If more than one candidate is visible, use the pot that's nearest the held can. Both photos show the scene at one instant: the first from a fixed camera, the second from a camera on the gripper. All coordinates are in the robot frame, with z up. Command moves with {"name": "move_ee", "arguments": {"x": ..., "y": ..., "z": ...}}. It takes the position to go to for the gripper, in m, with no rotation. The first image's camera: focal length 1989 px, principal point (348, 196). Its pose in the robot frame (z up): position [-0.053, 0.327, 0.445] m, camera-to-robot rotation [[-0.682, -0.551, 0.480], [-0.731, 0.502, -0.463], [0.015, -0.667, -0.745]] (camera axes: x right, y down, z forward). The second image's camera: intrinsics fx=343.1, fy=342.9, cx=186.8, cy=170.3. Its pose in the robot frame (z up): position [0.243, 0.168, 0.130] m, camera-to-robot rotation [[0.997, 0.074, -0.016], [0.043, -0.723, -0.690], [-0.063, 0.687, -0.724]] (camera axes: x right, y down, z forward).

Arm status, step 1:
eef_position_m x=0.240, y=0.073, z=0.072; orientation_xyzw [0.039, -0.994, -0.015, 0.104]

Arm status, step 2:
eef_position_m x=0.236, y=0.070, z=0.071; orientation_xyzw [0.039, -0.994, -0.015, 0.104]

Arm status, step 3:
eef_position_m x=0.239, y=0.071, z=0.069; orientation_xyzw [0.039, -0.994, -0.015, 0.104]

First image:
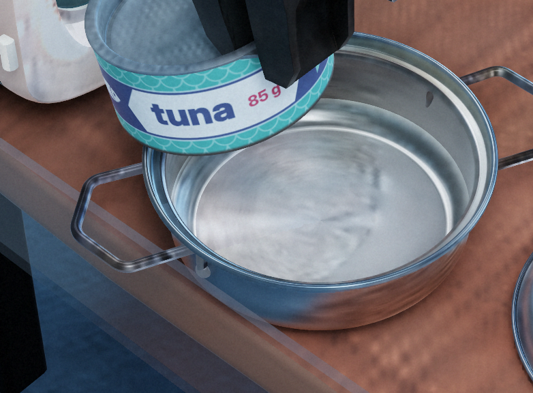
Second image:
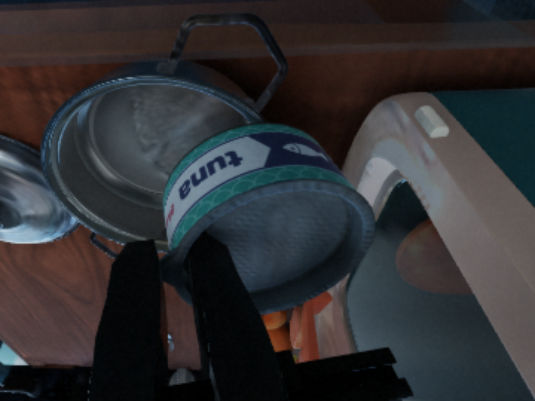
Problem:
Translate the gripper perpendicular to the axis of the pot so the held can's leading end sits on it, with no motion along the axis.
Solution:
{"name": "move_ee", "arguments": {"x": 0.206, "y": 0.064, "z": 0.069}}

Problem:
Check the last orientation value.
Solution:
[0.039, -0.994, -0.015, 0.104]
